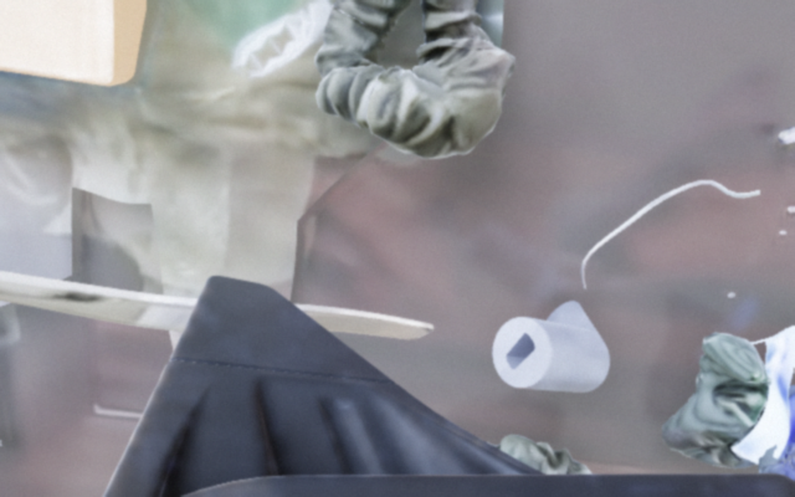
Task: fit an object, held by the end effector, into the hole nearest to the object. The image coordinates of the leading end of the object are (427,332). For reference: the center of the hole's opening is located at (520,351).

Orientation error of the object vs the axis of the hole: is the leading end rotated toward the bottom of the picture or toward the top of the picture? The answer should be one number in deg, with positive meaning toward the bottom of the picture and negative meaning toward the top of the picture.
-1.4
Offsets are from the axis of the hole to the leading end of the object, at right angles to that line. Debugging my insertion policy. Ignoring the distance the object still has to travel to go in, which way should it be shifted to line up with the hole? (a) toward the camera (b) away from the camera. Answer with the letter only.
a
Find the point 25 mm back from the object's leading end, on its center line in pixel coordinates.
(335,321)
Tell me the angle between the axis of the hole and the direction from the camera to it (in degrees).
36.4
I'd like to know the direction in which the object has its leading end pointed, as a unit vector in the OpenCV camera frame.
[0.74, 0.18, 0.65]
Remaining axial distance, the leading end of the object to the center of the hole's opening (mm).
25 mm
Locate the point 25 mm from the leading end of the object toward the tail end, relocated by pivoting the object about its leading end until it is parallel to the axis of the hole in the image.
(335,318)
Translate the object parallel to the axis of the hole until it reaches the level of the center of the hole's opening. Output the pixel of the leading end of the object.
(497,342)
